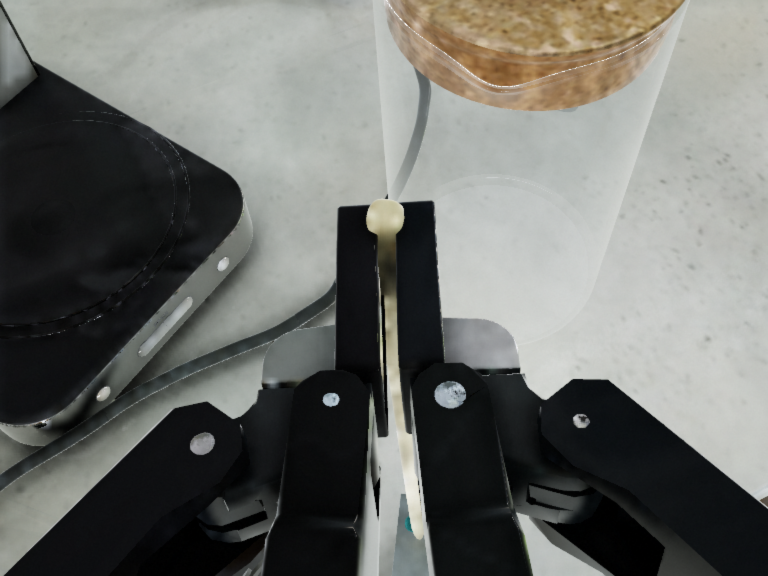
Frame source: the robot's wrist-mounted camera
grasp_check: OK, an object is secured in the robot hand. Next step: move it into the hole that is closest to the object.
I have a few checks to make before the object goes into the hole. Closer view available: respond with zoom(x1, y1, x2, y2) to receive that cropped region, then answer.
zoom(360, 476, 460, 576)
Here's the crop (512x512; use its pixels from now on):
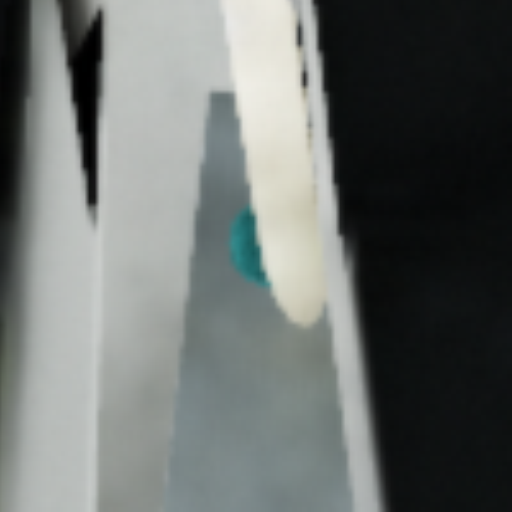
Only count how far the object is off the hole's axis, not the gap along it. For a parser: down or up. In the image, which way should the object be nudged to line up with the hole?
up
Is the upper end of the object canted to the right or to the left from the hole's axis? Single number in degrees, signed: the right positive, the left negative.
-1.0
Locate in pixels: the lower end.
(303, 311)
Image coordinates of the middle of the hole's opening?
(273, 243)
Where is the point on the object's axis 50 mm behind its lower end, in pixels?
(283, 123)
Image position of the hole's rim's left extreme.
(232, 243)
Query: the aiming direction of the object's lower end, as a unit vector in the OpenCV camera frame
[0.06, 0.50, 0.86]
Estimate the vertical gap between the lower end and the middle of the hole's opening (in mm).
3.0 mm
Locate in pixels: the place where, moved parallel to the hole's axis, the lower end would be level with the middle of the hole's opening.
(304, 321)
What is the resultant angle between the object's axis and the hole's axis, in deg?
1.1°
